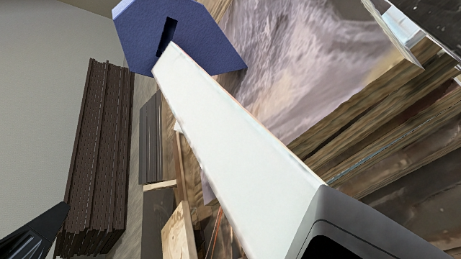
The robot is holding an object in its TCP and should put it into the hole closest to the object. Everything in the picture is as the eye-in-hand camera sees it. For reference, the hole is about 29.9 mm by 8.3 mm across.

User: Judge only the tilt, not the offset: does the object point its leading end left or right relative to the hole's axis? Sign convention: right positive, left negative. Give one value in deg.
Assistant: -1.3
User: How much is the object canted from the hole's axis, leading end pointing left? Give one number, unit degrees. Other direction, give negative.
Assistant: 1.3
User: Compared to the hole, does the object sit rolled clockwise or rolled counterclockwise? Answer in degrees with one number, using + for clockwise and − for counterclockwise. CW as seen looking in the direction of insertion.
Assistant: 16.6
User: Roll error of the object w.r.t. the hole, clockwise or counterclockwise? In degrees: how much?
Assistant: 16.6° clockwise
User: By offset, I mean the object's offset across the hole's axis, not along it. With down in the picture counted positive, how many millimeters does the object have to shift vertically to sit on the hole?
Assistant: -14 mm
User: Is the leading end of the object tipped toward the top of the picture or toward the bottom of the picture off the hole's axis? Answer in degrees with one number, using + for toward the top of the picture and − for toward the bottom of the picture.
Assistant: -1.1
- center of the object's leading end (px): [164, 58]
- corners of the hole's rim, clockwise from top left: [166, 16], [178, 20], [166, 59], [155, 56]
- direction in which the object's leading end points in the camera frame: [-0.40, -0.48, 0.78]
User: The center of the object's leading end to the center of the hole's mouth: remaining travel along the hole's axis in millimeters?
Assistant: Unclear from this far: probably 0 to 17 mm. A closer look would settle it.
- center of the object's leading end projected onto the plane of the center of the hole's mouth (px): [163, 57]
